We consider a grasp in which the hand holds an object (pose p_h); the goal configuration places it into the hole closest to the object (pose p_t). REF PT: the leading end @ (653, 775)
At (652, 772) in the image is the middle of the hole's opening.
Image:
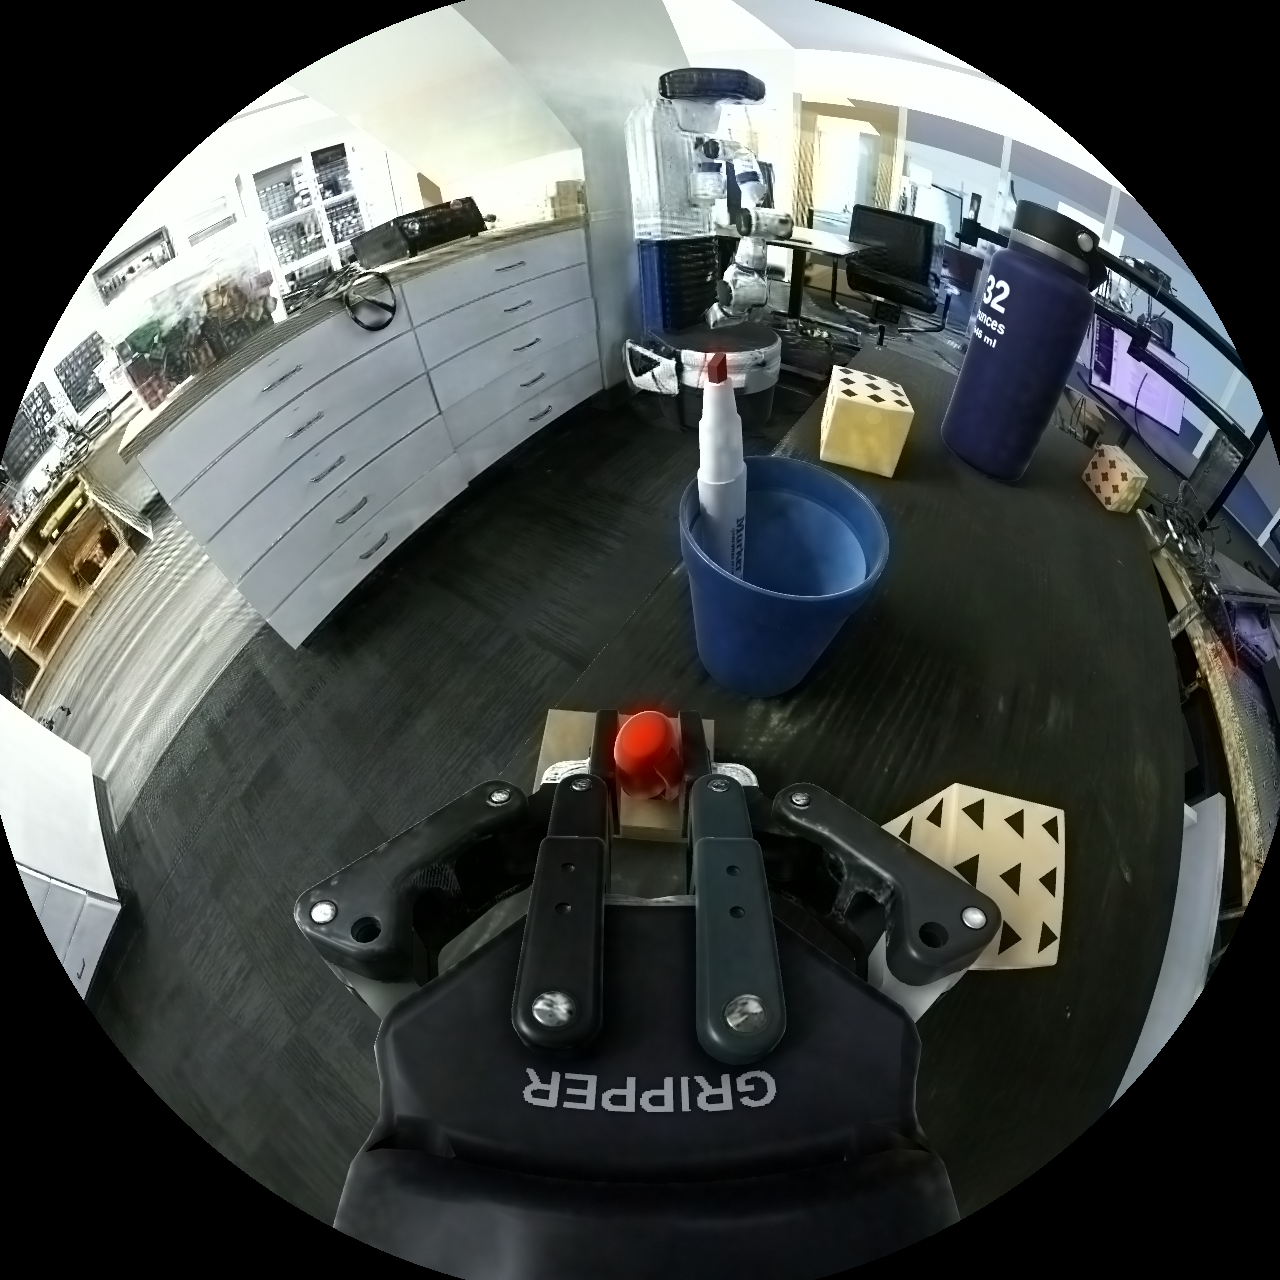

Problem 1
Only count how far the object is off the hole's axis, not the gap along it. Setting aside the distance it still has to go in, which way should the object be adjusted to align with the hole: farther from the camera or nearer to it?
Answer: Farther
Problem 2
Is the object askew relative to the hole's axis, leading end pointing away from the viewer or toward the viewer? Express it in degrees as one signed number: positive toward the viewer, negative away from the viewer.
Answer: -6
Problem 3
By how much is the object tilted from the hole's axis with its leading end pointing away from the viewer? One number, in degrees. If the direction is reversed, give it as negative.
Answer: 6
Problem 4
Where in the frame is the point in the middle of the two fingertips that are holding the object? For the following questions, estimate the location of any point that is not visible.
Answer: (649, 736)
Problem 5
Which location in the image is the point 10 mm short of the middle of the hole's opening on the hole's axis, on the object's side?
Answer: (651, 763)
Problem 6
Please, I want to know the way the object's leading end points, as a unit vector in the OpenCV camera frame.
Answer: [0.05, 0.46, 0.89]
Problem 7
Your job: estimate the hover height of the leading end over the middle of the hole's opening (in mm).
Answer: 2.6 mm
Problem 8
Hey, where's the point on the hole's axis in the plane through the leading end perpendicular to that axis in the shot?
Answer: (652, 770)
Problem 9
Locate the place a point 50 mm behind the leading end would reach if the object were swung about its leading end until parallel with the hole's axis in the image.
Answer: (646, 718)
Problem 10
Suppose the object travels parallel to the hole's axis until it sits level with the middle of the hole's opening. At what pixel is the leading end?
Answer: (653, 778)
